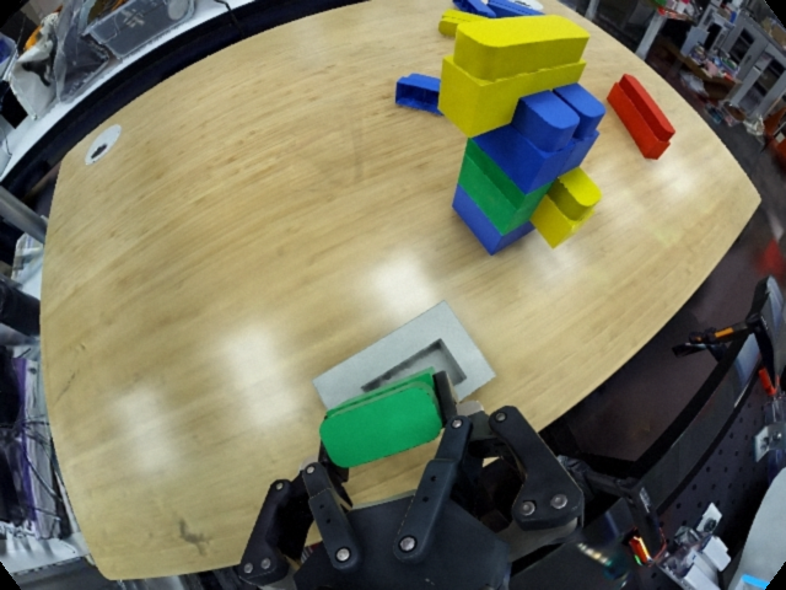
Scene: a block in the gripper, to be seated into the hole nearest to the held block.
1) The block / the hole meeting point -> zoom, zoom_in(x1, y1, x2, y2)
zoom_in(280, 260, 530, 510)
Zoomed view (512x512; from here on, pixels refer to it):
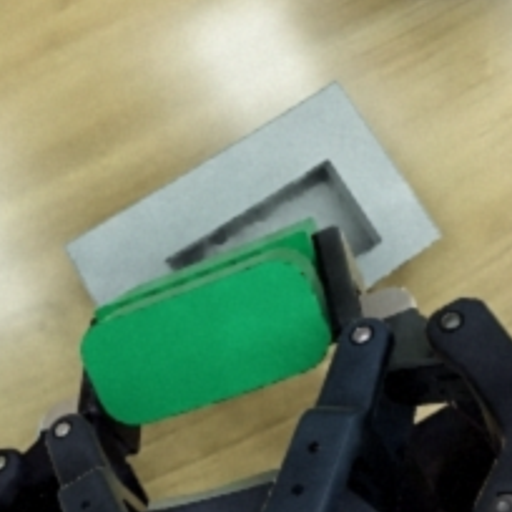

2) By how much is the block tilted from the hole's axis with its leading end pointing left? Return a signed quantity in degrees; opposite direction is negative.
-9

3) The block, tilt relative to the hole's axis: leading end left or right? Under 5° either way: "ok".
Right

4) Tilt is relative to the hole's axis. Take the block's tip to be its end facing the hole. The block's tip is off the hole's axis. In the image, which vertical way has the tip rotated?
Up

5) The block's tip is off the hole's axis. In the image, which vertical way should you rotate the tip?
Down

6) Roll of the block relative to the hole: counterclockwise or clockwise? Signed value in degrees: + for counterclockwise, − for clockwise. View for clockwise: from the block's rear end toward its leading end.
-10

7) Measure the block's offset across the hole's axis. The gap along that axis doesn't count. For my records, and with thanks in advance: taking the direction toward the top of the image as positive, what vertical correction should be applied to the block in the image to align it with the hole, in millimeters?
+15.0 mm

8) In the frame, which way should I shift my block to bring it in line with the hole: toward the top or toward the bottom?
top

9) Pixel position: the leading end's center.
(239, 297)

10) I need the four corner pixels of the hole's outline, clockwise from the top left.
(162, 260), (328, 158), (383, 241), (216, 347)

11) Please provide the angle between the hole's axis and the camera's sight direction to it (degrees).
4°

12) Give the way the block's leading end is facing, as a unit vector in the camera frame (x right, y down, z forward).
[0.17, 0.12, 0.98]

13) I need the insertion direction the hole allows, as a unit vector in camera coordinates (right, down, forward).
[0.02, 0.32, 0.95]

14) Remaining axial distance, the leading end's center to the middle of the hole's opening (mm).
Hard to tell when looking along the axis: probably 0 to 14 mm. A look from the side would help.

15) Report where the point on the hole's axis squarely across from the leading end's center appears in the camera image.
(275, 251)

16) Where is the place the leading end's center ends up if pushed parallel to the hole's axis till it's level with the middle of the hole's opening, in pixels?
(239, 297)
